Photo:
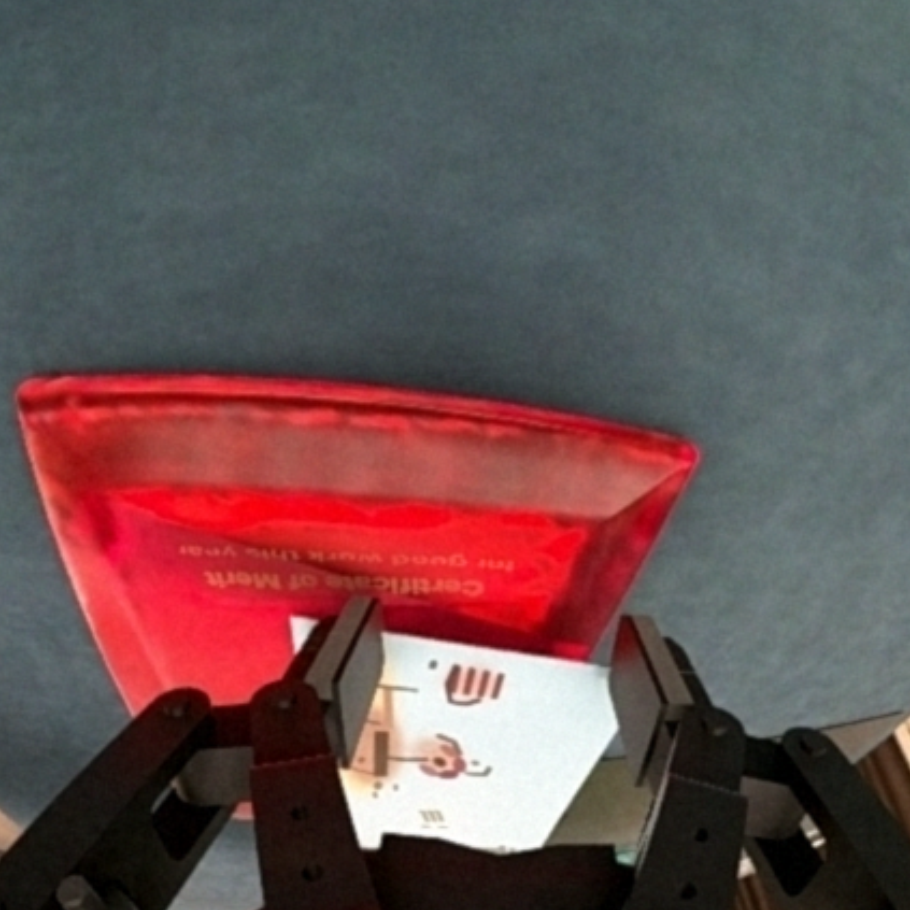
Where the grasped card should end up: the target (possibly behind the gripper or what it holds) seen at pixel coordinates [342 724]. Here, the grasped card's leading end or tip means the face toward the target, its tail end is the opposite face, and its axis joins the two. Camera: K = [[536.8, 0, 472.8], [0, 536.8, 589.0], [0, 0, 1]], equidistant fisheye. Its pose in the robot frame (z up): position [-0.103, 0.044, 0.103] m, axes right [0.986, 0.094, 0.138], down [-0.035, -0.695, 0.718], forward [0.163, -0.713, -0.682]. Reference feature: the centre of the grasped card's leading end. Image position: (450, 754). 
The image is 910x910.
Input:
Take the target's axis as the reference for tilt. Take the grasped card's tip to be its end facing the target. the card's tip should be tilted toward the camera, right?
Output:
yes

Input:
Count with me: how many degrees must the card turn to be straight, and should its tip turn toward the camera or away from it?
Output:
4 degrees, toward the camera.

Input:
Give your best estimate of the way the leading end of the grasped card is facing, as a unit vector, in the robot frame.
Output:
[0.21, -0.07, -0.98]

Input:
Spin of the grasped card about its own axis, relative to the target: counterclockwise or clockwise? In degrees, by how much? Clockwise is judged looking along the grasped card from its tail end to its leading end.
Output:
4° counterclockwise

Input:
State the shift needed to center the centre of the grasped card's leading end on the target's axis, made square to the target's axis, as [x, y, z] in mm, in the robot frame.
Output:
[-34.5, -2.7, 0.0]

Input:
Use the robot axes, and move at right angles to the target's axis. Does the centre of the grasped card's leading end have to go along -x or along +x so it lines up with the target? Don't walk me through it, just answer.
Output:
-x

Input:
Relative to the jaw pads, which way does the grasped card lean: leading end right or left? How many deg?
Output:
Unclear from this view: probably between 22° left and 15° right. A closer look or another angle would help.

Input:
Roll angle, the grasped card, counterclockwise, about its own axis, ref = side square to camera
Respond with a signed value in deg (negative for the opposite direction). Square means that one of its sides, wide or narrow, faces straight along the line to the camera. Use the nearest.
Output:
-3

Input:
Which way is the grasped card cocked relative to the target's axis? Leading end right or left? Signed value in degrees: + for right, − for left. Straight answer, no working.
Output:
12

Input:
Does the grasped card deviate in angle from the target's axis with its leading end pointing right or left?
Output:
Right

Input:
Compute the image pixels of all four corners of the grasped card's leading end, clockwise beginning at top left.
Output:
(290, 614), (651, 667), (548, 830), (322, 800)

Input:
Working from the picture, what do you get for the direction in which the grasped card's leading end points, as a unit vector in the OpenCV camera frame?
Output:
[0.07, -0.66, 0.75]

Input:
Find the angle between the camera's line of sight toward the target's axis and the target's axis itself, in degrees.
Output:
60

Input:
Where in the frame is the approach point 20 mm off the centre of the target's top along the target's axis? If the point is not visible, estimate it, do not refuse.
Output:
(343, 778)

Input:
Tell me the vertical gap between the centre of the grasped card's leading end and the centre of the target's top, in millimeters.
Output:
14.6

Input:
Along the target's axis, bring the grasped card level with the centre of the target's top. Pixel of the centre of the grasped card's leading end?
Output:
(445, 715)
